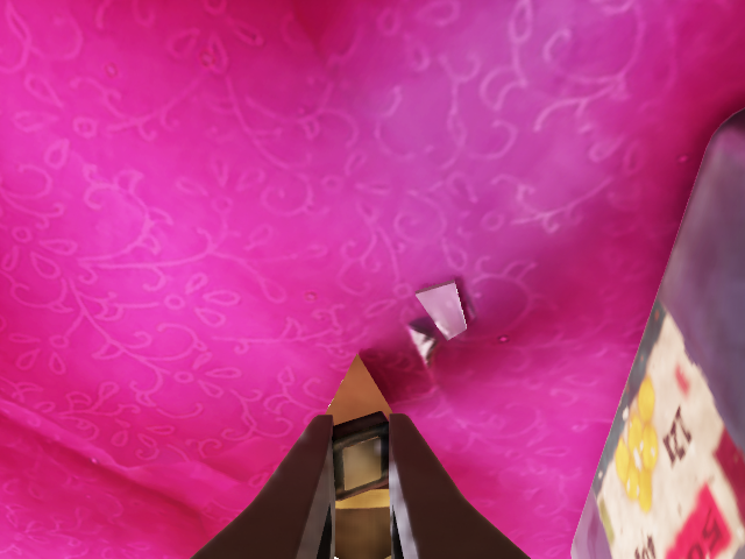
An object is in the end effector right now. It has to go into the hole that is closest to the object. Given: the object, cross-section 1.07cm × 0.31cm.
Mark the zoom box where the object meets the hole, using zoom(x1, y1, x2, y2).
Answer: zoom(310, 410, 430, 530)
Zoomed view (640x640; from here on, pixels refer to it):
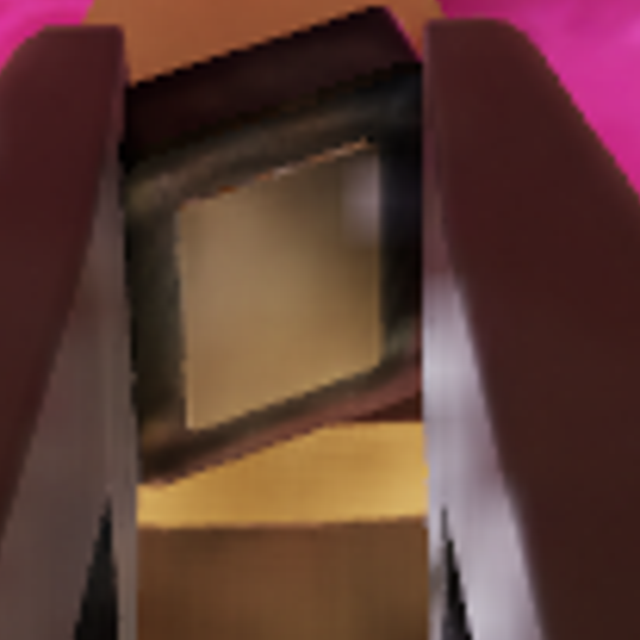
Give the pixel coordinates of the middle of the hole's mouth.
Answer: (277, 474)
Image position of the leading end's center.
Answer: (269, 415)
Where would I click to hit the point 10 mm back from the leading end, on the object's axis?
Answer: (262, 207)
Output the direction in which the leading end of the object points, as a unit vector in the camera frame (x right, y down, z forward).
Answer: [0.01, 0.84, 0.55]
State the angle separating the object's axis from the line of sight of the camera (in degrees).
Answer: 40
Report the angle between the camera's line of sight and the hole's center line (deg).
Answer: 37
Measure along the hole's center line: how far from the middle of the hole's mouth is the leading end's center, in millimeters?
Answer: 2.2 mm
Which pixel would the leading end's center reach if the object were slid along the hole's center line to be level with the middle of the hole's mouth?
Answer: (270, 457)
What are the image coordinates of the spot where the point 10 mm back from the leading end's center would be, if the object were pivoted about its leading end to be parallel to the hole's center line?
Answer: (265, 213)
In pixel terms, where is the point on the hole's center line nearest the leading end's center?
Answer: (276, 432)
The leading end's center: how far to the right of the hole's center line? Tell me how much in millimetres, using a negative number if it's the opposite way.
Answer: -0.2
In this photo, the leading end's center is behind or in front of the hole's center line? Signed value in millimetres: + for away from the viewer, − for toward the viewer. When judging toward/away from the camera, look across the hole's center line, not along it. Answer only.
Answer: 0.7
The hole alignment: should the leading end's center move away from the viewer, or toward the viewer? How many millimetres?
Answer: 0.7 mm toward
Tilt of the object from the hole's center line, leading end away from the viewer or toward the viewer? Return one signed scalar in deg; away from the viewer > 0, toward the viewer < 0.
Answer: -1
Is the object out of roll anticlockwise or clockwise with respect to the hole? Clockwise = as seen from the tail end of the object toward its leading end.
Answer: Anticlockwise
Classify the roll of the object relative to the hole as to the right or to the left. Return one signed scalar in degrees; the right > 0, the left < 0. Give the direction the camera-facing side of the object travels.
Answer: 21
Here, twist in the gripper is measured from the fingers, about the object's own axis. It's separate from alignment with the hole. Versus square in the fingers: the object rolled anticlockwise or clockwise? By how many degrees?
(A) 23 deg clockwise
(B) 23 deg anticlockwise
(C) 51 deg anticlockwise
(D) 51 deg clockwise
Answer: B
